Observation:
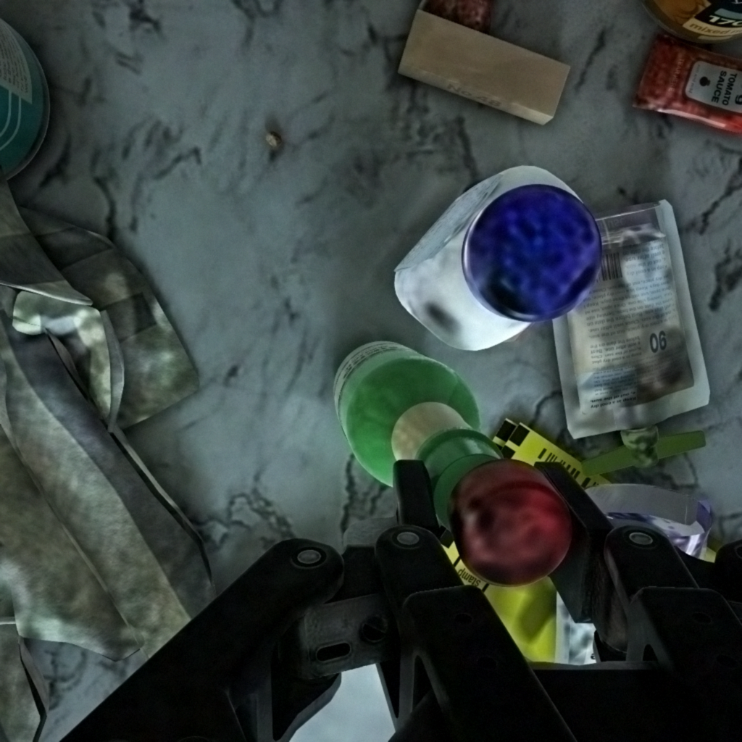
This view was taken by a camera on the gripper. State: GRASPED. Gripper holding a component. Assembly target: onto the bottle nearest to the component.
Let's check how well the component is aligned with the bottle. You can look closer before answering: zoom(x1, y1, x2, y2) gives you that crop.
zoom(410, 390, 640, 620)
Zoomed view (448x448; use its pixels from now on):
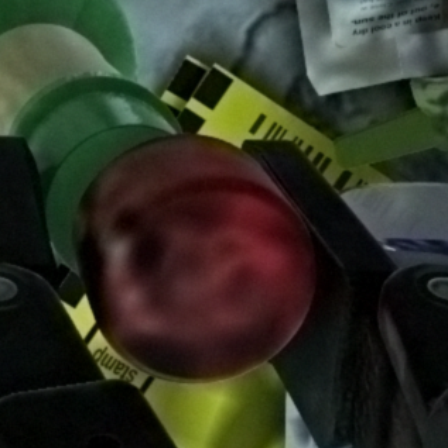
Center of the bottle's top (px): (130, 209)
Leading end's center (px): (176, 231)
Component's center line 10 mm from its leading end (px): (201, 275)
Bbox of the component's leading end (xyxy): [71, 132, 280, 326]
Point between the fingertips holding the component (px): (125, 204)
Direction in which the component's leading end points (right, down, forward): [-0.08, -0.26, 0.96]
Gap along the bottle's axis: 11 mm
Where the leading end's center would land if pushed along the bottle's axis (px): (152, 200)
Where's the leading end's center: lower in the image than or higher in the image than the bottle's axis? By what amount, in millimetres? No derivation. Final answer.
1 mm higher
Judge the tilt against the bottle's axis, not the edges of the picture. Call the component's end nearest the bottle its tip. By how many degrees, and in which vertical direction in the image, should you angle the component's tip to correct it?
8° down
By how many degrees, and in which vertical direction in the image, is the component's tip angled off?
8° up
